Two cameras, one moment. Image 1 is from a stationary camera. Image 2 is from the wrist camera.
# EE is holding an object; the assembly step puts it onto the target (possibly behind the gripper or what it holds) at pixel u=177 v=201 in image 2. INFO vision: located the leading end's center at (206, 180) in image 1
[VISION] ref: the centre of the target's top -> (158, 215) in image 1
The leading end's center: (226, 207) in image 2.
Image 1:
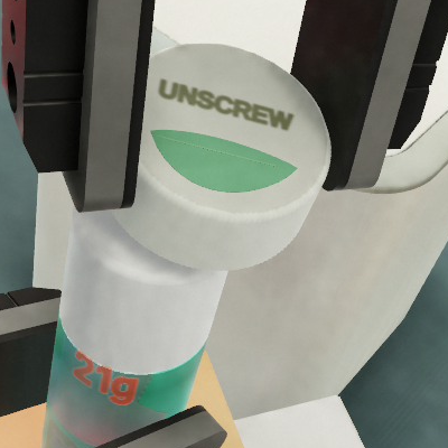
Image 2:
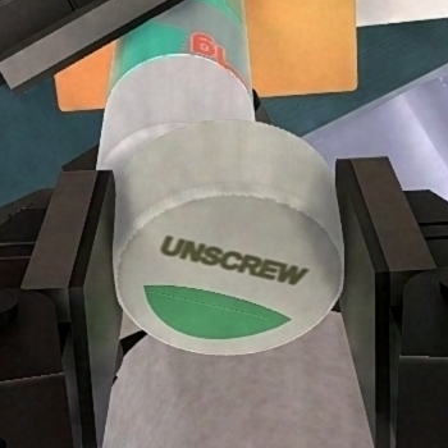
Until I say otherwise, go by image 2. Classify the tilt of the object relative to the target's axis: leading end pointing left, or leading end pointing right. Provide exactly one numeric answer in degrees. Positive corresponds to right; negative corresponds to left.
-1

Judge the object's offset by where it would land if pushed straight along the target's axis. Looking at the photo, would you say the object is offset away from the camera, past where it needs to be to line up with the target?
No

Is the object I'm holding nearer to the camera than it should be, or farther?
It's nearer than it should be.

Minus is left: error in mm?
7.0 mm

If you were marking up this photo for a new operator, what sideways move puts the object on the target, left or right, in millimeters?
Left, 7.0 mm

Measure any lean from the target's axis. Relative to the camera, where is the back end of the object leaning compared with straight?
Away from the camera

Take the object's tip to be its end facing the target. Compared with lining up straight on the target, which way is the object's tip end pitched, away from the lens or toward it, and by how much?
Toward the lens, 10°
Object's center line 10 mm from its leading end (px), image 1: (221, 141)
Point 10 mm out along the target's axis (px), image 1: (168, 169)
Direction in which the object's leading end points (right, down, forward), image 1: [-0.37, 0.50, 0.78]
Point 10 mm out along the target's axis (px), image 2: (175, 240)
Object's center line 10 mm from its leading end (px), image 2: (228, 257)
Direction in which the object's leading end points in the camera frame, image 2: [-0.04, -0.60, 0.80]
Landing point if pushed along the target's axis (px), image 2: (225, 188)
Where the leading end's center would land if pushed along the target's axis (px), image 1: (200, 202)

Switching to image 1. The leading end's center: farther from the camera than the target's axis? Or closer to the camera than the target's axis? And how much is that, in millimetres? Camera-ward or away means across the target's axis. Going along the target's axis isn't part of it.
4.6 mm farther

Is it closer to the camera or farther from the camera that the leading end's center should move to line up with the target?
Closer

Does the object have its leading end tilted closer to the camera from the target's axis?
No

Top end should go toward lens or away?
away
